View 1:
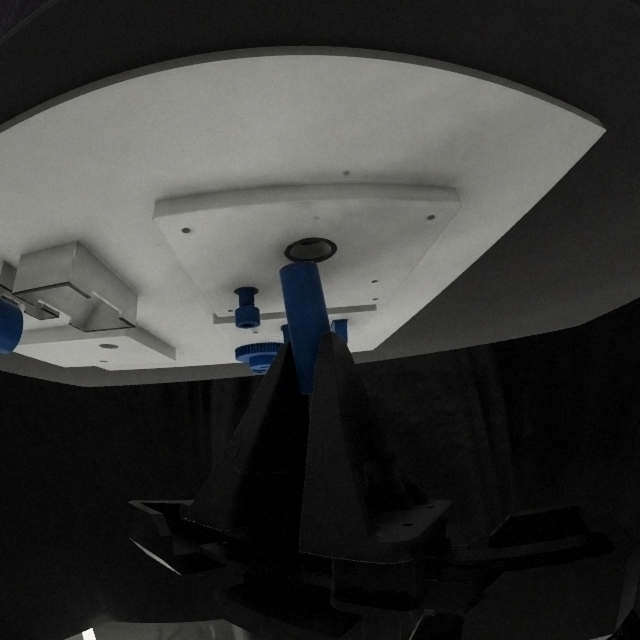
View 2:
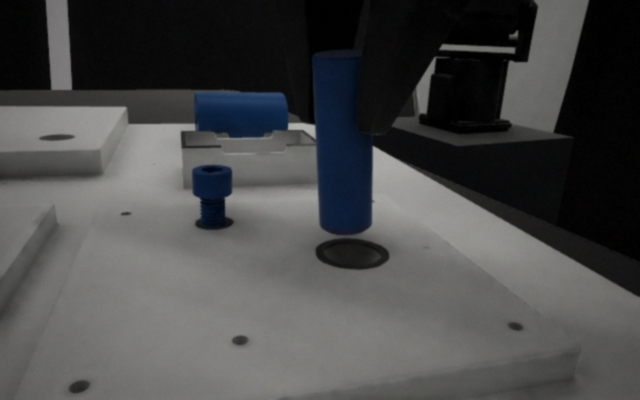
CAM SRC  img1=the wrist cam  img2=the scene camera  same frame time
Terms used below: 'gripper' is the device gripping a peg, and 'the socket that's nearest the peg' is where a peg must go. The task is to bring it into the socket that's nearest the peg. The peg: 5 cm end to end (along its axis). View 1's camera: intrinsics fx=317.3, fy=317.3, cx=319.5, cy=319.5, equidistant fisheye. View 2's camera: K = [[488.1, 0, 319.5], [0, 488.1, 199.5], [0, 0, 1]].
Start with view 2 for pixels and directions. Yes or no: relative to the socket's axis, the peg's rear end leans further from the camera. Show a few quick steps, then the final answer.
If it were straight, the peg would be seen about 69° from end-on
It's seen about 63° from end-on
Its rear end leans 69 - 63 = 6° nearer to the camera, so its leading end points further from the camera
Answer: no
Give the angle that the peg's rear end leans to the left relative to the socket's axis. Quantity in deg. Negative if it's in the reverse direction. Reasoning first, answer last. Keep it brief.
Leading end at (345, 223)
30 mm back along its center line: (343, 127)
If it were straight, that would be at (351, 124)
The difference has a component of 7.8 px to the left
At about 3.57 px/mm, that's 7.8 / 3.57 = 2.2 mm
Its rear end leans asin(2.2 / 30) = 4° that way, so its leading end points to the right
Answer: 4
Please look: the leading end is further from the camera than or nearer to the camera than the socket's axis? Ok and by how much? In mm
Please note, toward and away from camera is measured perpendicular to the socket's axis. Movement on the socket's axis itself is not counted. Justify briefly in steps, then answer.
View 2: leading end at (345, 223), socket at (352, 252)
View 1: leading end at (298, 268), socket at (310, 251)
Let g be the gap along the axis, d the offset away from view 2's camera, and s the offset to the right in view 2
s ≈ -2.5 mm
In view 2 it looks 8.6 mm out along the axis: 0.91 g + 0.41 d = 8.6
In view 1 it looks -5.8 mm across the axis (right is positive): -0.89 d + 0.45 s = -5.8
Solving: g = 7.1 mm, d = 5.3 mm
Answer: 5.3 mm further
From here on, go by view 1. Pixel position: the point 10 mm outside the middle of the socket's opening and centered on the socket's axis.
(313, 273)
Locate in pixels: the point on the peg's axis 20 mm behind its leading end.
(306, 315)
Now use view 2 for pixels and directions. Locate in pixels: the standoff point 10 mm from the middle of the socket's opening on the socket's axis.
(354, 221)
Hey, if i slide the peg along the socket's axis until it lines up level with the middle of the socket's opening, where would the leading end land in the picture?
(344, 245)
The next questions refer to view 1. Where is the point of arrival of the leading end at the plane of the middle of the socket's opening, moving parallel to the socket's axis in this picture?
(296, 253)
